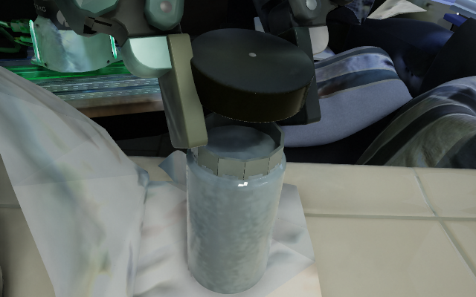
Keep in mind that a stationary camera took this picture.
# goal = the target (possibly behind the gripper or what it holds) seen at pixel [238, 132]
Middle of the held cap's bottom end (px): (246, 85)
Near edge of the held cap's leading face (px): (242, 122)
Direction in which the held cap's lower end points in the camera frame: [-0.15, 0.73, 0.66]
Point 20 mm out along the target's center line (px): (242, 88)
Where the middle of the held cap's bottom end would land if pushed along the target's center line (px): (241, 135)
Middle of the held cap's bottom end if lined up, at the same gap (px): (243, 83)

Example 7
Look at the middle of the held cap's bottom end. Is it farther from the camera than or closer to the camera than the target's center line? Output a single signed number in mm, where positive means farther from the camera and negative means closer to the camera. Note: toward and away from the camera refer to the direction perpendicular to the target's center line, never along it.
-1.4

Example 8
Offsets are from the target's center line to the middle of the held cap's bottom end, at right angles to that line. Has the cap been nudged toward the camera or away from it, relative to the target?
Toward it

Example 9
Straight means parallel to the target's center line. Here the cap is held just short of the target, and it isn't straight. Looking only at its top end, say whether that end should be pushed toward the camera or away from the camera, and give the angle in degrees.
Away from the camera, 6°

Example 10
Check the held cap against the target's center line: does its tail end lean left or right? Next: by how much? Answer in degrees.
Right, 5 deg

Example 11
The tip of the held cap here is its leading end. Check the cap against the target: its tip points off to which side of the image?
Left
